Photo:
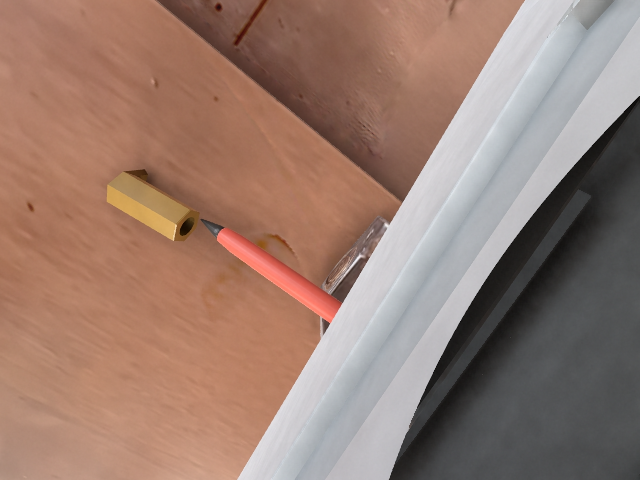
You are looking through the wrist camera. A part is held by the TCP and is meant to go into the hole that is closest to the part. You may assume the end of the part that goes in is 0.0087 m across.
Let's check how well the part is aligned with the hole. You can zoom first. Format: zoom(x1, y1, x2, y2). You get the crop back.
zoom(150, 160, 260, 270)
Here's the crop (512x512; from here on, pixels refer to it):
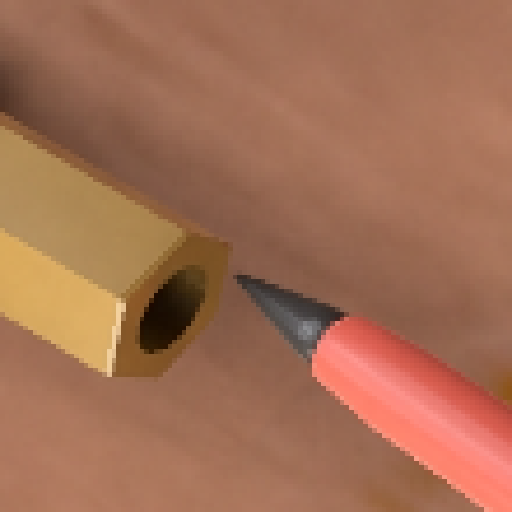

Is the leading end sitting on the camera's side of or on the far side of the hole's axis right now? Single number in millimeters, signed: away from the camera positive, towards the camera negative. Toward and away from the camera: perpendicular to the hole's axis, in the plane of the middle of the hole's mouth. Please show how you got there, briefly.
Leading end at (236, 275), hole at (173, 309)
Gap along the axis ≈ 2.9 mm
Pushed straight in, it lands at (211, 261)
Its miss has a component of 5.8 px away from the camera
Scale that way ≈ 4.76 px/mm
Offset = 5.8 / 4.76 = 1.2 mm
Answer: 1.2

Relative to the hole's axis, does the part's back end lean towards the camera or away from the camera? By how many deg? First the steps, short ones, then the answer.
If it were straight, the part would be seen about 65° from end-on
It's seen about 55° from end-on
Its back end leans 65 - 55 = 10° towards the camera, so its leading end points away from the camera
Answer: 10 degrees towards

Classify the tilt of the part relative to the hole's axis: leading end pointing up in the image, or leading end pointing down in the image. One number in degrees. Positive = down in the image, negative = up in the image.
-4
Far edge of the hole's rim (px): (193, 320)
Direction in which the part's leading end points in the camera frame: [-0.82, -0.51, 0.27]
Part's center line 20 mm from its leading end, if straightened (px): (408, 374)
